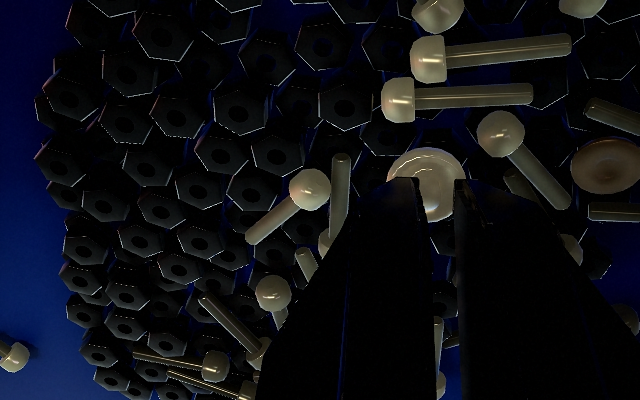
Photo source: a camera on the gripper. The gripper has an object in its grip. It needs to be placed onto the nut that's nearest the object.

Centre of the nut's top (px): (439, 160)
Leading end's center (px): (425, 183)
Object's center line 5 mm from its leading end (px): (427, 198)
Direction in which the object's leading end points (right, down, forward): [0.06, -0.46, 0.89]
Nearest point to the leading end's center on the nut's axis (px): (438, 179)
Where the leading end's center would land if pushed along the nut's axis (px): (426, 163)
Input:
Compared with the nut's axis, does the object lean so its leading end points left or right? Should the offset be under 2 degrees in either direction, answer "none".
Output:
Left
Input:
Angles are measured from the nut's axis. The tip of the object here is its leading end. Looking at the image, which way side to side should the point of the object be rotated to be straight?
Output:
Right
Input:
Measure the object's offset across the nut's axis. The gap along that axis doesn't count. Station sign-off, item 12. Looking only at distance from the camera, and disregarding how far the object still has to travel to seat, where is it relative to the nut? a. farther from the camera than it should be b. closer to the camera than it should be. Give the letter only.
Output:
a
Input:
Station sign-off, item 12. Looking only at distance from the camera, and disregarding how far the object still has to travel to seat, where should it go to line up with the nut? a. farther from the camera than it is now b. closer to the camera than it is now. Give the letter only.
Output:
b
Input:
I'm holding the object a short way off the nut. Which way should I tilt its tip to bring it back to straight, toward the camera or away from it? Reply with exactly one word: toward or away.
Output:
toward
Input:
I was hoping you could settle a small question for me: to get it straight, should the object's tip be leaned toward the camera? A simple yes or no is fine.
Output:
Yes
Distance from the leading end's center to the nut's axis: 2.0 mm
